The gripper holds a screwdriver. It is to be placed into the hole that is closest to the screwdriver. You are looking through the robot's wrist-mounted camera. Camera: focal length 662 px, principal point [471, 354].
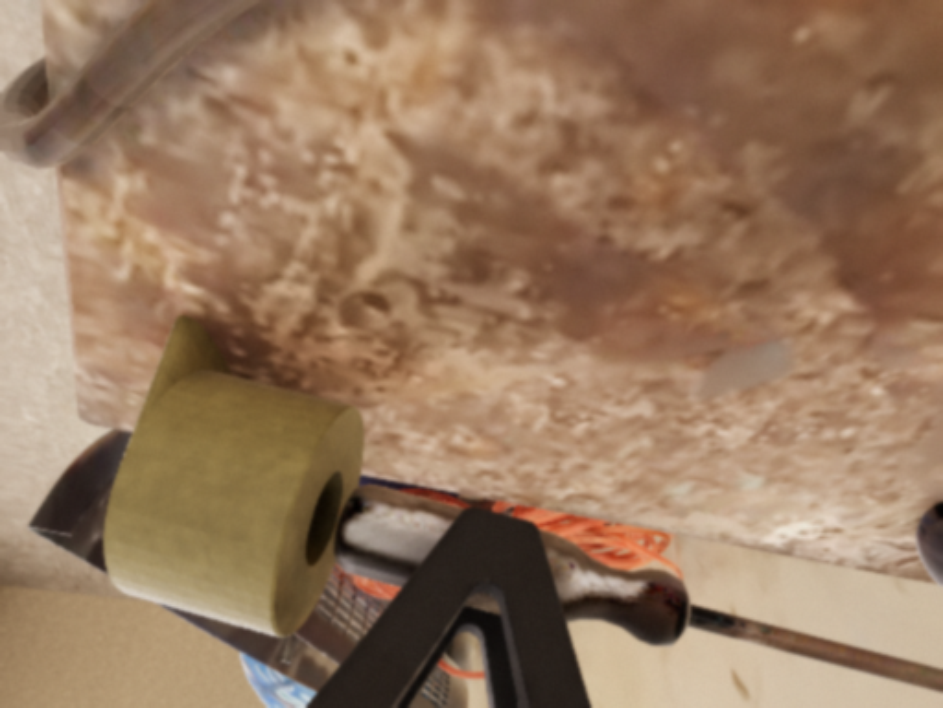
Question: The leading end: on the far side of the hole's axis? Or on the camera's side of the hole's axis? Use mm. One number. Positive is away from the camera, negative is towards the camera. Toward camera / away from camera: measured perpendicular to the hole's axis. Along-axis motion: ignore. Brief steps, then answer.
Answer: Leading end at [340, 522], hole at [325, 517]
Gap along the axis ≈ 3.6 mm
Pushed straight in, it lands at [323, 517]
Its miss has a component of 2.0 px towards the camera
Scale that way ≈ 1.24 px/mm
Offset = 2.0 / 1.24 = 1.6 mm
Answer: -1.6
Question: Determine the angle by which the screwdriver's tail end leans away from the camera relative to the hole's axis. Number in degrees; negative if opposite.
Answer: 1
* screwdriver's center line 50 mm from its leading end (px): [585, 586]
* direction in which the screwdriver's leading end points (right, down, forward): [-0.97, -0.23, 0.08]
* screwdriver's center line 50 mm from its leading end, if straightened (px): [586, 586]
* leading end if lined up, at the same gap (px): [342, 522]
